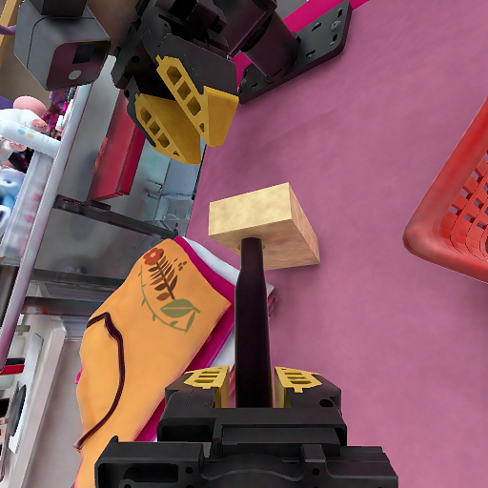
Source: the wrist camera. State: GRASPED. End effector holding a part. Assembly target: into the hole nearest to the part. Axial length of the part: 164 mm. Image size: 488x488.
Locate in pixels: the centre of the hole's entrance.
(251, 247)

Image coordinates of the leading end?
(251, 240)

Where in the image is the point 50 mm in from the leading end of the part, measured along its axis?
(251, 304)

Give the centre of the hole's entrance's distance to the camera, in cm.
21.8 cm

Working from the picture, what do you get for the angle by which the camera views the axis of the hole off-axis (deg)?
70°

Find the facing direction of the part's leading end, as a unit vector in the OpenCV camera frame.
[0.01, -0.94, 0.35]

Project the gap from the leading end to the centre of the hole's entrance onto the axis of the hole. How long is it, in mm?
0.3 mm

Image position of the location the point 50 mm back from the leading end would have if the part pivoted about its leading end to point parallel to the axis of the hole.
(252, 304)

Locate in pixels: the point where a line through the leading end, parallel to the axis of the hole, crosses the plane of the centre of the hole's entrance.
(251, 240)

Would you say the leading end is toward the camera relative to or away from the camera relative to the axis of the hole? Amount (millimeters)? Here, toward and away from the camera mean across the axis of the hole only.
Unclear from this view: probably between 24.0 mm toward and 13.0 mm toward. A closer look or another angle would help.

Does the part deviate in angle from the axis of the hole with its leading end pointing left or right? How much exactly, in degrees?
right, 1°
